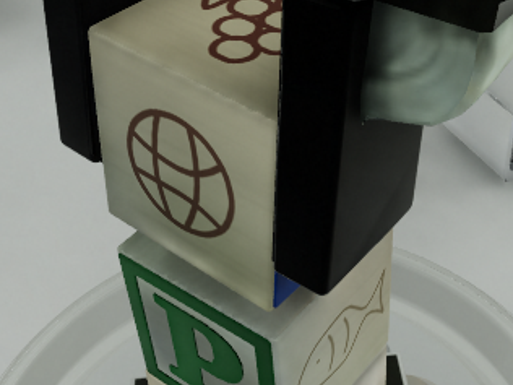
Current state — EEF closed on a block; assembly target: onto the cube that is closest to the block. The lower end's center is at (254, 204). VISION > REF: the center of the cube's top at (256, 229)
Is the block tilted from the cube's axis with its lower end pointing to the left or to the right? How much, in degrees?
5° left

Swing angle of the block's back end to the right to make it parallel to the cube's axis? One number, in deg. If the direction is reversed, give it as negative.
-5

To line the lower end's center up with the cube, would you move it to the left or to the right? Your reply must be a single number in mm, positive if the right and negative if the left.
-0.1
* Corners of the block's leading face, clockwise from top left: (105, 212), (241, 118), (397, 197), (271, 317)
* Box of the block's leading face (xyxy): [105, 118, 397, 317]
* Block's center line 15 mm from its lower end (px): (256, 118)
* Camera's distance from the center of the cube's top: 12.5 cm
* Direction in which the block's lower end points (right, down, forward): [-0.04, 0.77, 0.63]
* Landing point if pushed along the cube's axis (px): (256, 230)
